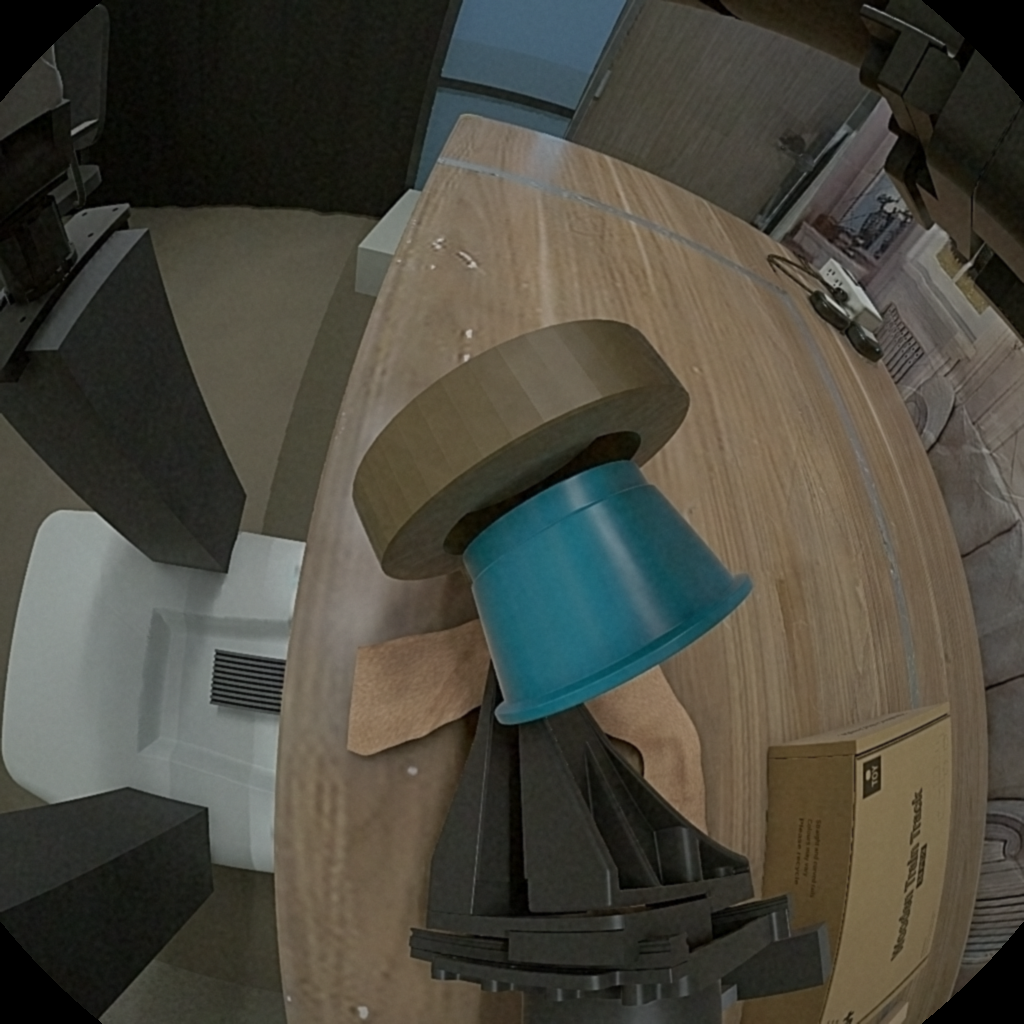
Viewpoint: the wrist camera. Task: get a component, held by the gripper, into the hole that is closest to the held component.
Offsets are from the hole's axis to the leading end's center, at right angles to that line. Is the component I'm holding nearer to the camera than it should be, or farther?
It's farther than it should be.
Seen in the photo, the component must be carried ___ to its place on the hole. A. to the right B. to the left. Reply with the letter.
A
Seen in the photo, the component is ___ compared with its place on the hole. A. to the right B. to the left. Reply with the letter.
B
